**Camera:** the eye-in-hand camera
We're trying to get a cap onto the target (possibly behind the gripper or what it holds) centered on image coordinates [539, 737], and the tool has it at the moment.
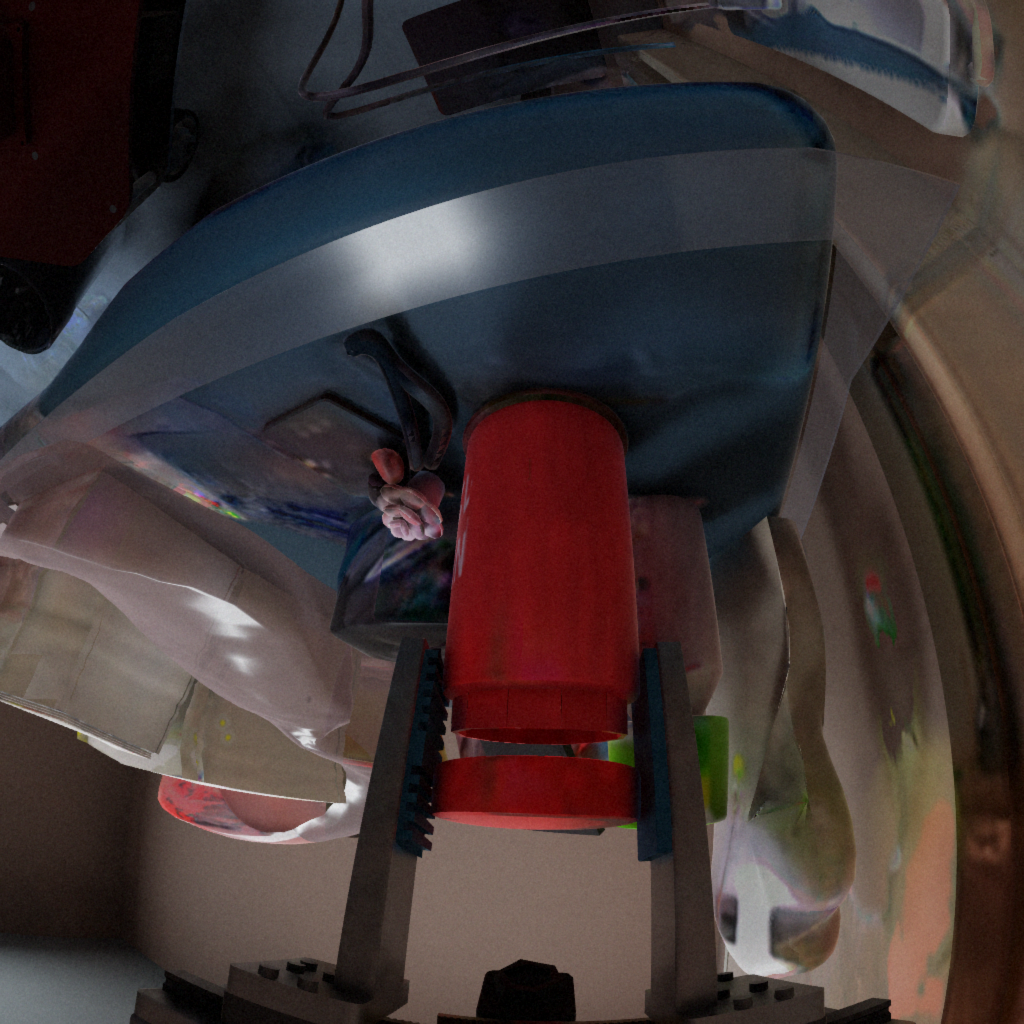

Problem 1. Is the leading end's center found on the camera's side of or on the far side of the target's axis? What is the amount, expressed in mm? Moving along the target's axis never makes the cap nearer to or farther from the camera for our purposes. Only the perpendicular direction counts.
Unclear from this view: probably between 4.0 mm to the camera's side and 7.0 mm to the far side. I'd look again from closer, or from another side.
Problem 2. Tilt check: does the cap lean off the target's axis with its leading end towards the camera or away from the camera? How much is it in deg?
away, 9°
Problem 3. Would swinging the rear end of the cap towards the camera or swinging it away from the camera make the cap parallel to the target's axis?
away
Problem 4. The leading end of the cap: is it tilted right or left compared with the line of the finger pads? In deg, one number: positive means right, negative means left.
0
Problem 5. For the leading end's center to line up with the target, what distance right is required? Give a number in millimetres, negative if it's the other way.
0.3
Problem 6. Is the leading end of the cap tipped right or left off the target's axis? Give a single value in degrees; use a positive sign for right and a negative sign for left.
0
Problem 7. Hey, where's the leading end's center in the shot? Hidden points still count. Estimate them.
(537, 774)
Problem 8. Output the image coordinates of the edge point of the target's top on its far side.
(539, 744)
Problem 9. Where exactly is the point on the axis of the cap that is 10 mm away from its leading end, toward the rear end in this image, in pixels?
(535, 815)
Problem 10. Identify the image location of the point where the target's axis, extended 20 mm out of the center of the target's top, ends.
(536, 820)
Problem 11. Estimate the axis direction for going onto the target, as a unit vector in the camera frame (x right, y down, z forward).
[0.04, -0.86, 0.52]
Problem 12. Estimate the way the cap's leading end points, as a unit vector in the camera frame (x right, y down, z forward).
[0.05, -0.77, 0.64]
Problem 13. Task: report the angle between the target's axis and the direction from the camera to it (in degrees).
85°
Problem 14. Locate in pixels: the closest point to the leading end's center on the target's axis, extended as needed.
(538, 774)
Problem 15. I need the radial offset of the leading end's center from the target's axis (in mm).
0.3 mm
